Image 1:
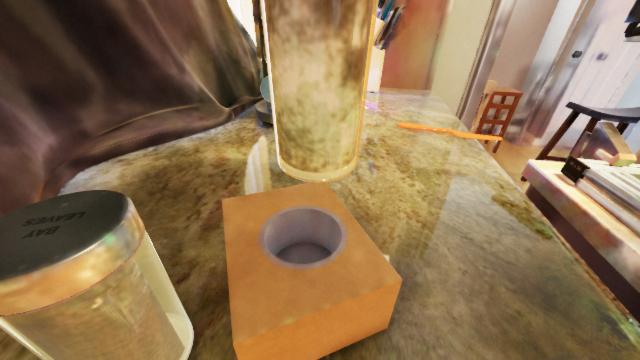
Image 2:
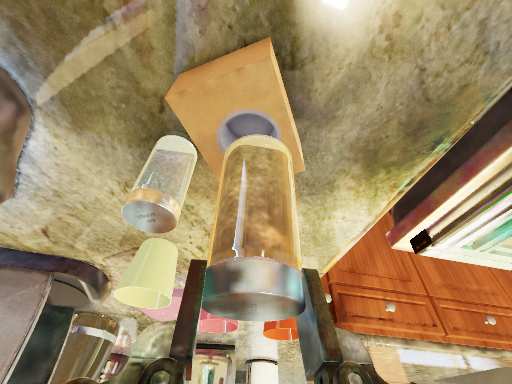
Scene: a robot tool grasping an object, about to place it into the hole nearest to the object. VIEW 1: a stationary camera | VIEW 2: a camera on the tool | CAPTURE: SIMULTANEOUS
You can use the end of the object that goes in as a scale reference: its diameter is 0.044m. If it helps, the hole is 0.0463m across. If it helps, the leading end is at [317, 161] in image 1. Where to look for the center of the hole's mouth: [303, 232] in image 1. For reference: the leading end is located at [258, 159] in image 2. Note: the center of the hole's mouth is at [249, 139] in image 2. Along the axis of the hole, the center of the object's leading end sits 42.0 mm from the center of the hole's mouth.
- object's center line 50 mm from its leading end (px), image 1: [318, 62]
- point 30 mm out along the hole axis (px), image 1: [302, 191]
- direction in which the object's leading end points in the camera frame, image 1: [-0.02, 0.81, 0.59]
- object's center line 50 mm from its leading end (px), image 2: [255, 224]
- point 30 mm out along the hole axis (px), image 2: [247, 162]
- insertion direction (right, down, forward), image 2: [0.03, -0.71, 0.70]
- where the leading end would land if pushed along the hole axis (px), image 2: [259, 126]
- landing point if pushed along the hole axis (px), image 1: [316, 219]
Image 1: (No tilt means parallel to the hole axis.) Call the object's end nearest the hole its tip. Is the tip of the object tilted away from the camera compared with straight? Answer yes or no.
yes
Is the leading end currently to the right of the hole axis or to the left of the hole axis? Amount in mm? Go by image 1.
right, 8.3 mm
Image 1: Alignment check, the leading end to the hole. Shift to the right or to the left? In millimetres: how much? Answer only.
left, 8.3 mm
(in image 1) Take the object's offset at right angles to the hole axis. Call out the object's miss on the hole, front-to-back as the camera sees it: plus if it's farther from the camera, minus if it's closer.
+12.2 mm
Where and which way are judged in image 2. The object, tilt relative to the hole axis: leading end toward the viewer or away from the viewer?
toward
